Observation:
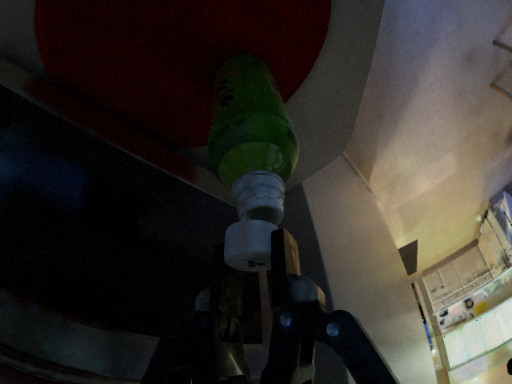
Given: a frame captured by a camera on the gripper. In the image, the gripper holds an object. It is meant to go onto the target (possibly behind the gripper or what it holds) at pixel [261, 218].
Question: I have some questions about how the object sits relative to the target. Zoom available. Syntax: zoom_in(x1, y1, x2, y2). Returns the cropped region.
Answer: zoom_in(190, 180, 300, 290)
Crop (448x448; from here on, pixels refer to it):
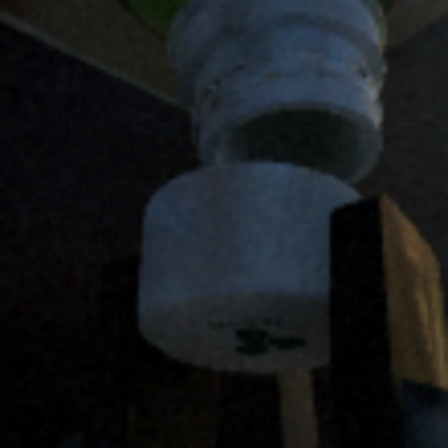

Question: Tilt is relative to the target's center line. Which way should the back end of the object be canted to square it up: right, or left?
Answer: It should be canted right.

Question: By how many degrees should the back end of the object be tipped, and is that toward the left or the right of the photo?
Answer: 6°, toward the right.

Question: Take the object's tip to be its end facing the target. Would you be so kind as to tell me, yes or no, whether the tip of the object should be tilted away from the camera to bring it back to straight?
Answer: Yes

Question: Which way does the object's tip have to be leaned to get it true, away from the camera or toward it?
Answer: Away

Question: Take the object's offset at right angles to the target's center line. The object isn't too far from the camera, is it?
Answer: Yes, it is.

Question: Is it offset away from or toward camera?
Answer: Away

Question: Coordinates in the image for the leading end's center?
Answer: (257, 216)

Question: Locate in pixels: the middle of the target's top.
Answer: (292, 157)

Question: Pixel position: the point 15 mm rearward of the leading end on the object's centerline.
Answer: (255, 320)

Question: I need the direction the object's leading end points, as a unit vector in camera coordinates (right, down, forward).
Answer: [0.01, -0.78, 0.62]

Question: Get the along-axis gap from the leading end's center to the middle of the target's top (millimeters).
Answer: 7.5 mm

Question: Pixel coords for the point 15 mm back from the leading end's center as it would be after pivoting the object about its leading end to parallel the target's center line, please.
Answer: (267, 317)

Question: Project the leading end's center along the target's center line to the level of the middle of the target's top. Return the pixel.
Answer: (253, 169)
